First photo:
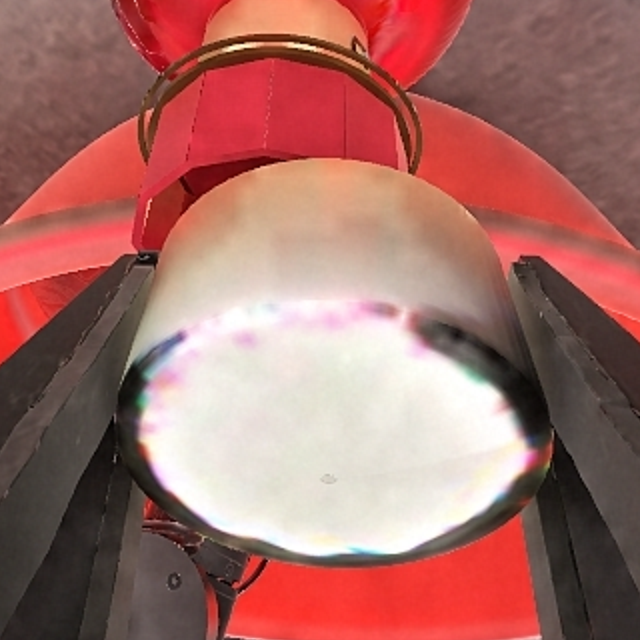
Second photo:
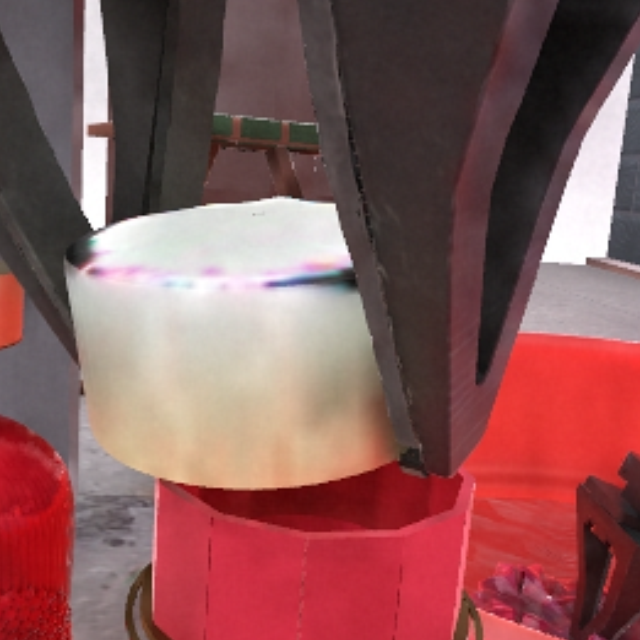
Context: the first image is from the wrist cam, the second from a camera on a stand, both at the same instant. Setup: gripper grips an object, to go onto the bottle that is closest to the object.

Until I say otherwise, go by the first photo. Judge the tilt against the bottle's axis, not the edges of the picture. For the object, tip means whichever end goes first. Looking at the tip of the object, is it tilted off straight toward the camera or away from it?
Away

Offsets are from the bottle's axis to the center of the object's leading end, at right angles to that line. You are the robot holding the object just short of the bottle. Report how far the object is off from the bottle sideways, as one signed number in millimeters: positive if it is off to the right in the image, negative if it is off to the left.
+7.9 mm
